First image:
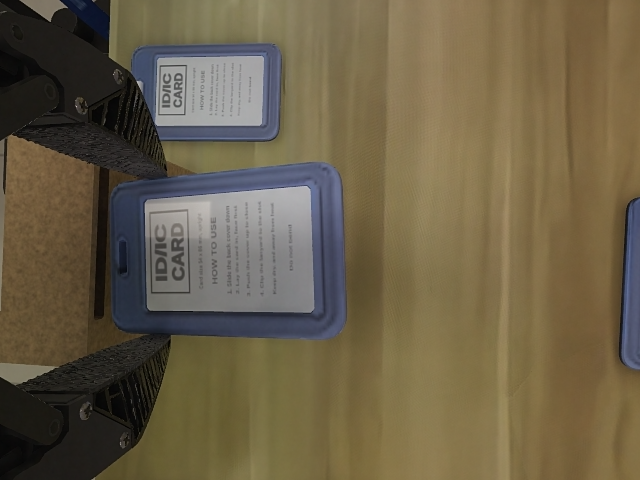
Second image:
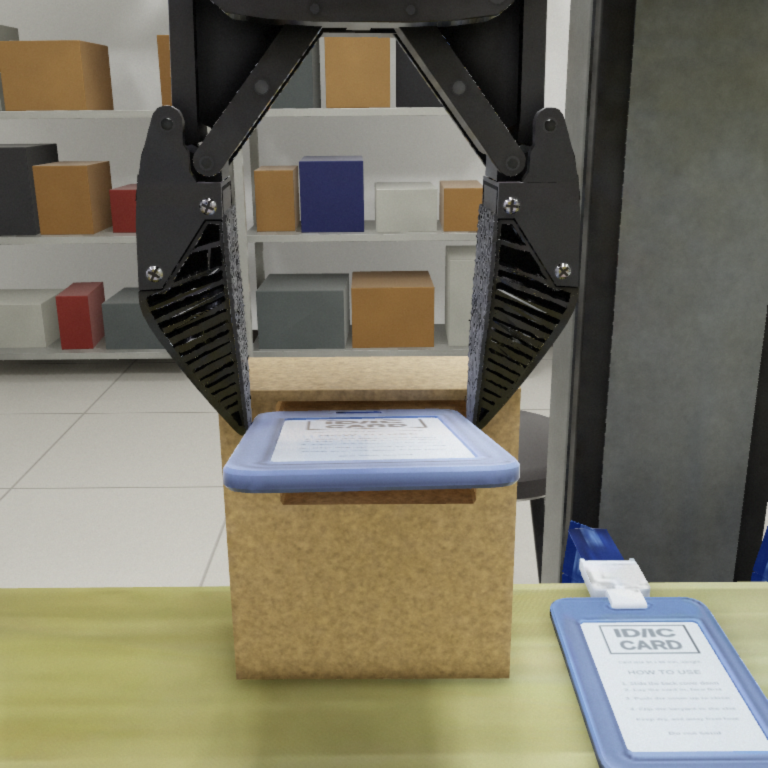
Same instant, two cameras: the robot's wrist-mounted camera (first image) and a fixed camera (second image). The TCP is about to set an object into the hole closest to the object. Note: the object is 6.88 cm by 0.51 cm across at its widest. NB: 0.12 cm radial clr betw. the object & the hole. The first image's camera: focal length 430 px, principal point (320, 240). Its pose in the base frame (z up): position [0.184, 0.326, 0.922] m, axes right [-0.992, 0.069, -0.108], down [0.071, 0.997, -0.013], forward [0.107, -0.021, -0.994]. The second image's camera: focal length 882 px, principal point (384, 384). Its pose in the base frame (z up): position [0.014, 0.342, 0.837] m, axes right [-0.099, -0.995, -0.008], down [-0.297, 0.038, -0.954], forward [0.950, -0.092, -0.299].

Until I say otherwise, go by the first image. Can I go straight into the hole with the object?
No. Swing the object's tail end 4 deg toward the bottom of the picture and 12 deg to the far side, pivoting on its leading end. Move the object 6.7 mm toward the top of the picture. Then guide it straight in.

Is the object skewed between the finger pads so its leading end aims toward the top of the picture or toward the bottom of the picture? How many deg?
0 deg
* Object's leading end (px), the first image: (113, 257)
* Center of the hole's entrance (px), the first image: (101, 242)
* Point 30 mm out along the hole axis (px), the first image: (163, 244)
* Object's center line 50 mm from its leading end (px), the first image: (206, 254)
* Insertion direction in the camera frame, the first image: [-0.99, -0.03, 0.11]
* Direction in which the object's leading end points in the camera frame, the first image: [-0.95, 0.04, 0.31]
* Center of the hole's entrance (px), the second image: (377, 410)
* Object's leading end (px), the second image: (357, 416)
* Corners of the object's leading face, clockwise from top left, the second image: (269, 411), (444, 408), (444, 422), (269, 425)
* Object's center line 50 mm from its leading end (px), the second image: (363, 438)
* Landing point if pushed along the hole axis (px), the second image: (358, 411)
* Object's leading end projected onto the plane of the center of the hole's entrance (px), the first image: (101, 257)

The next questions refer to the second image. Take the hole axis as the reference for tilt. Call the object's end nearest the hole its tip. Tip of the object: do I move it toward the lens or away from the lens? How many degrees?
Toward the lens, 12°

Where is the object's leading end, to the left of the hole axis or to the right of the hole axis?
Left

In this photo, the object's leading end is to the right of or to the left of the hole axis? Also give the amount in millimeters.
Left, 6.7 mm
